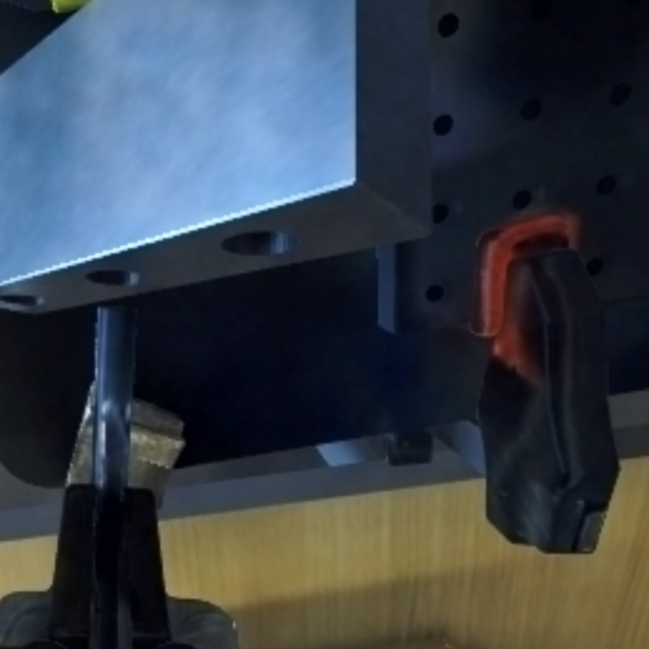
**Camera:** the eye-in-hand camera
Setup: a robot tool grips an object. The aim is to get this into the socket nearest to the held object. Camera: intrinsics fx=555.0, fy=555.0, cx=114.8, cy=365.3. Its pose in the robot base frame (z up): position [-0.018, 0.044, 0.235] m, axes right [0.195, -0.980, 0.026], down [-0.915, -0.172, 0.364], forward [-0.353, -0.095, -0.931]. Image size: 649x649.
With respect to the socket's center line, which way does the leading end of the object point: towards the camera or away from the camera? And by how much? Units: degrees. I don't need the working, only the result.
Towards, 13.6 degrees
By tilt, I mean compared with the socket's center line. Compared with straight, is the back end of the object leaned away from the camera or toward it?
Away from the camera
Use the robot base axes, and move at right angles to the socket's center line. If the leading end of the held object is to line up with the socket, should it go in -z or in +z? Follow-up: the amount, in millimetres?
Hard to tell from this view: somewhere between 4.0 mm +z and 14.0 mm +z. I'd look again from closer, or from another side.
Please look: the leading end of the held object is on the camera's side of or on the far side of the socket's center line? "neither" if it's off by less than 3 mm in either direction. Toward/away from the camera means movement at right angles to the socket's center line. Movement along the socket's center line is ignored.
Far side
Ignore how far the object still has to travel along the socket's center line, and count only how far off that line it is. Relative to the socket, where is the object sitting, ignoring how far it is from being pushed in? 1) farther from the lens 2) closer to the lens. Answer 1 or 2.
1
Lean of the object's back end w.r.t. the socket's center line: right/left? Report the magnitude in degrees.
Left, 0.4 degrees
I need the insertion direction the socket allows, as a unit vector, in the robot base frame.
[0.89, 0.13, -0.45]
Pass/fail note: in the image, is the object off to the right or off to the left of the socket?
Off to the right
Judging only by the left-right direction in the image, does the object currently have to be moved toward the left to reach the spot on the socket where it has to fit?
Yes
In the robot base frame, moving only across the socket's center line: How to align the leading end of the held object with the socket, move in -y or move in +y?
+y
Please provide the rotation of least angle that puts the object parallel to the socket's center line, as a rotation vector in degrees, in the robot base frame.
[-2, 13, 0]
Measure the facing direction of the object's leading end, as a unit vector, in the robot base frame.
[0.96, 0.14, -0.23]
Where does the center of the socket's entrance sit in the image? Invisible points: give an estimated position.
[114, 278]
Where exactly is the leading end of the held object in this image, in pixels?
[117, 307]
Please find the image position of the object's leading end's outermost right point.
[137, 308]
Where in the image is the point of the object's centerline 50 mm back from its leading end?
[107, 527]
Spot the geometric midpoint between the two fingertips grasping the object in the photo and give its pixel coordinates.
[107, 516]
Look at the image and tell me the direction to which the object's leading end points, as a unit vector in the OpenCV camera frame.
[0.05, -0.99, -0.14]
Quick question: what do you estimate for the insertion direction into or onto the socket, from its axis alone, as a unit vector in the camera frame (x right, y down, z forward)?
[0.04, -0.99, 0.09]
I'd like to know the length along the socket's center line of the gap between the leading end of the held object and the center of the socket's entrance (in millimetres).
4.4 mm
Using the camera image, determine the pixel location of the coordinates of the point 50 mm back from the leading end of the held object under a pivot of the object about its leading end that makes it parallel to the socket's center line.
[108, 545]
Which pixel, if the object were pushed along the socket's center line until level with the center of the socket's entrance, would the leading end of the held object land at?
[118, 287]
